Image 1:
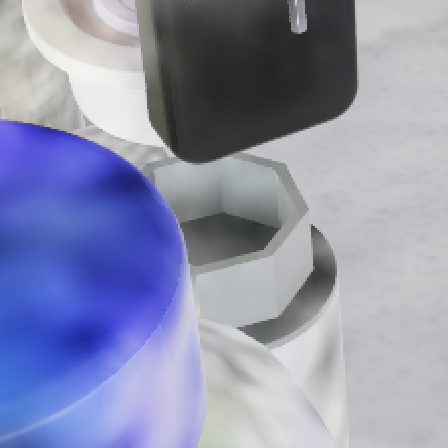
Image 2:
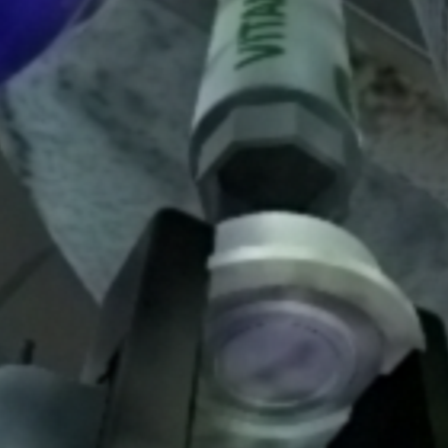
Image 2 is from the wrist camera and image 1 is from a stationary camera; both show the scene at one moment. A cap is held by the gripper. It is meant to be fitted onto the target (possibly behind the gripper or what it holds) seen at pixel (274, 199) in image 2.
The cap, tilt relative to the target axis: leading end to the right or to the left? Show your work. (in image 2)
Leading end at [274, 298]
10 mm back along its center line: [277, 352]
If it were straight, that would be at [274, 355]
The difference has a component of 2.7 px to the right
At about 8.31 px/mm, that's 2.7 / 8.31 = 0.3 mm
Its rear end leans asin(0.3 / 10) = 2° that way, so its leading end points to the left
Final answer: Left
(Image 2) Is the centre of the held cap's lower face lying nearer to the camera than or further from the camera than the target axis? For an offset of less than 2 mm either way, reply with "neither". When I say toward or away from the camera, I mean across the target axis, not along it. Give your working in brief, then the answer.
Image 2: leading end at [274, 298], target at [274, 199]
Image 1: leading end at [198, 67], target at [207, 208]
Let g be the gap along the axis, d the offset away from image 2's camera, and s the offset to the right in image 2
s ≈ 0.3 mm
In image 2 it looks 13.0 mm out along the axis: 0.62 g + 0.79 d = 13.0
In image 1 it looks 0.8 mm across the axis (right is positive): 0.67 d - 0.75 s = 0.8
Solving: g = 19.0 mm, d = 1.5 mm
Final answer: neither
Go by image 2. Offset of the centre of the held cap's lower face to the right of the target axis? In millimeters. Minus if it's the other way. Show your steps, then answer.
Leading end at [274, 298], target at [274, 199]
Gap along the axis ≈ 19.2 mm
Pushed straight on, it lands at [276, 207]
Its miss has a component of 2.1 px to the right
Scale that way ≈ 6.69 px/mm
Offset = 2.1 / 6.69 = 0.3 mm
Final answer: 0.3
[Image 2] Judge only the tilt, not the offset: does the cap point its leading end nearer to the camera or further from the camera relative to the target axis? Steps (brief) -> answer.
Leading end at [274, 298]
10 mm back along its center line: [277, 352]
If it were straight, that would be at [274, 355]
The difference has a component of 3.6 px nearer to the camera
At about 5.28 px/mm, that's 3.6 / 5.28 = 0.7 mm
Its rear end leans asin(0.7 / 10) = 4° that way, so its leading end points further from the camera
Final answer: Further
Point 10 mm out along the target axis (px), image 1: [199, 140]
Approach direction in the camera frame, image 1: [0.11, 0.79, 0.60]
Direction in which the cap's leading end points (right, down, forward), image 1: [0.18, 0.77, 0.62]
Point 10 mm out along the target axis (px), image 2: [273, 243]
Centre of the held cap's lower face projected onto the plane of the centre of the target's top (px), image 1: [213, 200]
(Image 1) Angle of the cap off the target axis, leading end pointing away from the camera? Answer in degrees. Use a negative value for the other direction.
2
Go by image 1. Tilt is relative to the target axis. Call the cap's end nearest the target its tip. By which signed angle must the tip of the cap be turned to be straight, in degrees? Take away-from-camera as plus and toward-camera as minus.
-2°
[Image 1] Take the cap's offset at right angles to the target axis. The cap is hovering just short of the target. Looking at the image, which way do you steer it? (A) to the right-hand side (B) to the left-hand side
B
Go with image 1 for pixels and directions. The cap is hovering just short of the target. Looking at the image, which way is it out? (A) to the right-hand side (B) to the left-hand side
A
